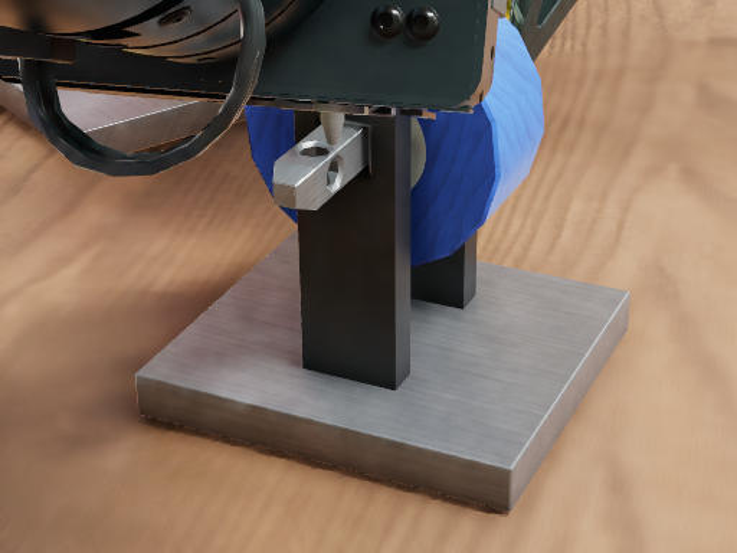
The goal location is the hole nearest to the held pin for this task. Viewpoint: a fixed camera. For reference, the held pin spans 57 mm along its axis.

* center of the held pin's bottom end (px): (332, 144)
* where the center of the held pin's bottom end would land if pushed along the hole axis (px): (332, 157)
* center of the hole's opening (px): (314, 148)
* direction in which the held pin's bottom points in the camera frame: [-0.01, 0.92, 0.39]

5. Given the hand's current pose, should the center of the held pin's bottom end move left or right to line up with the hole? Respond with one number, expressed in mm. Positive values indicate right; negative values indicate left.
-4.3

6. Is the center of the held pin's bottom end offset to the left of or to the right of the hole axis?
right

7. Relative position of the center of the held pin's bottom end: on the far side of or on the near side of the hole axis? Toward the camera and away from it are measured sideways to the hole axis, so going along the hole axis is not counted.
near side

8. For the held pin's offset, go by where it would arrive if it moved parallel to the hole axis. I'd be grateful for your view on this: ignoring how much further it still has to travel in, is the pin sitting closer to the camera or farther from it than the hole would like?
closer
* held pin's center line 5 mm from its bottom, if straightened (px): (332, 124)
